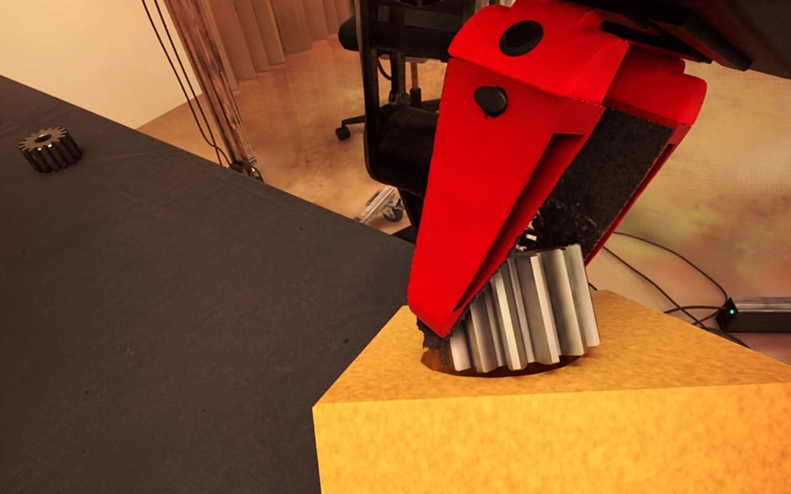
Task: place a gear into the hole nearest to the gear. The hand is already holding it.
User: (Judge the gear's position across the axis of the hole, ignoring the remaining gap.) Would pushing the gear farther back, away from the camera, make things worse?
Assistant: No

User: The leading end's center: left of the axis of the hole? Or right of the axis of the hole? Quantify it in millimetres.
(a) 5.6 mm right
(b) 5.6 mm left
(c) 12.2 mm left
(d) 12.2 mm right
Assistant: a

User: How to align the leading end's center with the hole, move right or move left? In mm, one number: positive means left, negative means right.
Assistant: +5.6

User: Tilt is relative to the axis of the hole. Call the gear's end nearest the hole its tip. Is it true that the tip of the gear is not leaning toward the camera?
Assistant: No

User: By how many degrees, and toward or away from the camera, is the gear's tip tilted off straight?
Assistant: 2 degrees, toward the camera.
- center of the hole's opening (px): [497, 352]
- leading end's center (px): [517, 348]
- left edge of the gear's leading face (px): [441, 360]
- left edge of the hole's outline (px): [421, 355]
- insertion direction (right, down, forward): [0.10, 0.99, 0.02]
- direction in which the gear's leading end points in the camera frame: [0.20, 0.98, -0.04]
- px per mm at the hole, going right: 3.5
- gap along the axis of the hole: 2.4 mm
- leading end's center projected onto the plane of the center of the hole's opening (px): [518, 357]
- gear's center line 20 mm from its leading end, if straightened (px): [510, 276]
